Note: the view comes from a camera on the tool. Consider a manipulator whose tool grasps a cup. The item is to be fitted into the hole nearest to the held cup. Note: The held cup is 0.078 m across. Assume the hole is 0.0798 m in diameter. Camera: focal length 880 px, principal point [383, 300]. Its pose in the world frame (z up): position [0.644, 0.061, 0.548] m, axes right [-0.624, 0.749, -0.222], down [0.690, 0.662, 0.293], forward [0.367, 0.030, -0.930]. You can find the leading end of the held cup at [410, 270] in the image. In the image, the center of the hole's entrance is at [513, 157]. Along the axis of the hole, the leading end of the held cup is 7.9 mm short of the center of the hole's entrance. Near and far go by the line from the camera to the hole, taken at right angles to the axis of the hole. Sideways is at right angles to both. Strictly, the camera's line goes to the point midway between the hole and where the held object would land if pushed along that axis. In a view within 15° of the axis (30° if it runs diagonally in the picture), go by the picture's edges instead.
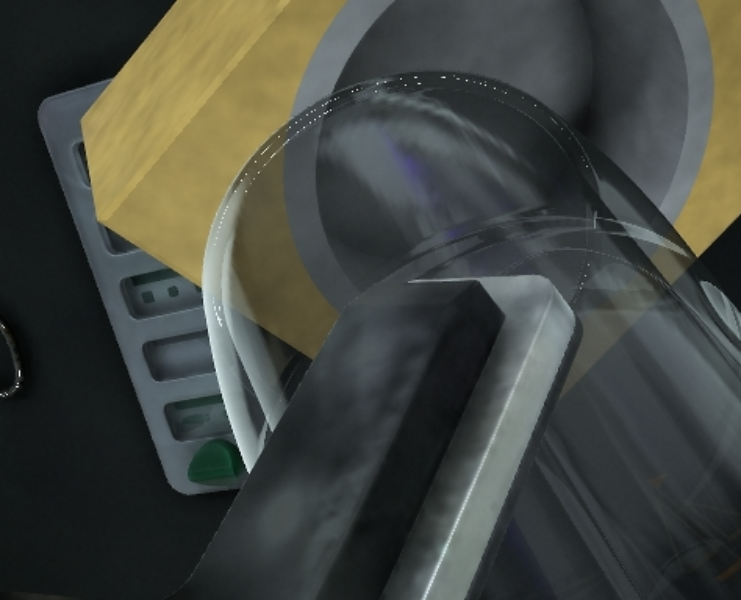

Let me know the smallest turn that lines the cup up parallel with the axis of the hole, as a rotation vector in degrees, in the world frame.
[-2, -4, 2]

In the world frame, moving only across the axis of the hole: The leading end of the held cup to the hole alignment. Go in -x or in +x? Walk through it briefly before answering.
Move down in the image ≈ -29.2 mm, along [0.97, -0.03, 0.24]
Move away from the camera ≈ 4.5 mm, along [0.15, 0.85, -0.51]
x: -29.2 × 0.97 + 4.5 × 0.15 = -27.6 mm
Answer: -x

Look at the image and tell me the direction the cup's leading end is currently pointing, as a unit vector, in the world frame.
[0.11, -0.50, -0.86]

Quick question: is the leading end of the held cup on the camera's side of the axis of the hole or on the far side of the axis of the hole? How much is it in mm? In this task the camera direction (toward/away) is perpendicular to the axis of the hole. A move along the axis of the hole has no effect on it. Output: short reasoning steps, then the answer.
Leading end at [410, 270], hole at [513, 157]
Gap along the axis ≈ 7.9 mm
Pushed straight in, it lands at [396, 253]
Its miss has a component of 19.4 px towards the camera
Scale that way ≈ 4.26 px/mm
Offset = 19.4 / 4.26 = 4.6 mm
Answer: Camera's side, 4.6 mm

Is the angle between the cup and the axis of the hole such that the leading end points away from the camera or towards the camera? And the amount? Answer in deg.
Away, 2°

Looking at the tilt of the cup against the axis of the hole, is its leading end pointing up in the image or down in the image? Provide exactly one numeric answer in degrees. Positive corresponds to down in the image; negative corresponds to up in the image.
-5
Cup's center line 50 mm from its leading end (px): [509, 438]
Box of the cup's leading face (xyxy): [202, 68, 598, 433]
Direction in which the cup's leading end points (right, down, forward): [-0.26, -0.51, 0.82]
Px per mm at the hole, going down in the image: 5.2
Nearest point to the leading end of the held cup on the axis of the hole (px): [532, 171]
